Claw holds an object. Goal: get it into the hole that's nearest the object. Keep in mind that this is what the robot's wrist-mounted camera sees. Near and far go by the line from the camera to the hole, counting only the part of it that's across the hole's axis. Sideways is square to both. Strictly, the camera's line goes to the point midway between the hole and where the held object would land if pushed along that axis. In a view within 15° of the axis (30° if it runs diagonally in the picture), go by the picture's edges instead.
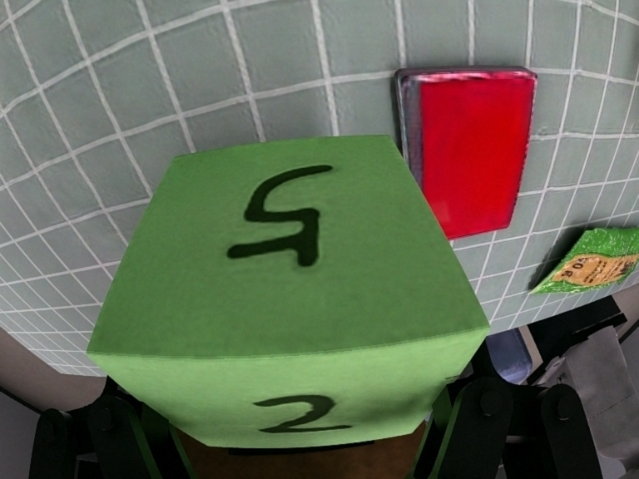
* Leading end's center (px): (304, 357)
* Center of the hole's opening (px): (295, 386)
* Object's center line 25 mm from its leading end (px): (297, 323)
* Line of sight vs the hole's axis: 23 degrees
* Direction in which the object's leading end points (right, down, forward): [0.05, 0.73, 0.68]
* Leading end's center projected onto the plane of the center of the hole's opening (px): (321, 394)
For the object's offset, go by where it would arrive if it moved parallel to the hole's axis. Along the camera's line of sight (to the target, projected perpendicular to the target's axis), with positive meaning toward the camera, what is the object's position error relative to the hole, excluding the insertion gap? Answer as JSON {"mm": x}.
{"mm": 10.9}
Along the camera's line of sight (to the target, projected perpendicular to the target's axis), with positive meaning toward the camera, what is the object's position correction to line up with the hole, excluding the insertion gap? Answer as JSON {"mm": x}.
{"mm": -10.9}
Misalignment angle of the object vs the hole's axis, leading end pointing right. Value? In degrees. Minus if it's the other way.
-5
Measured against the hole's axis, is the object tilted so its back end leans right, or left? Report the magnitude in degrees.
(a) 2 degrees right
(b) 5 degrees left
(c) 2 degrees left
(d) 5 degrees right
d
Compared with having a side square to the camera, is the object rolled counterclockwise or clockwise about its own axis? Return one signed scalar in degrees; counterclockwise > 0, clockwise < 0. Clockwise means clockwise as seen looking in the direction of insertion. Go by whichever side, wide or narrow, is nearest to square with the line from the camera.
-8
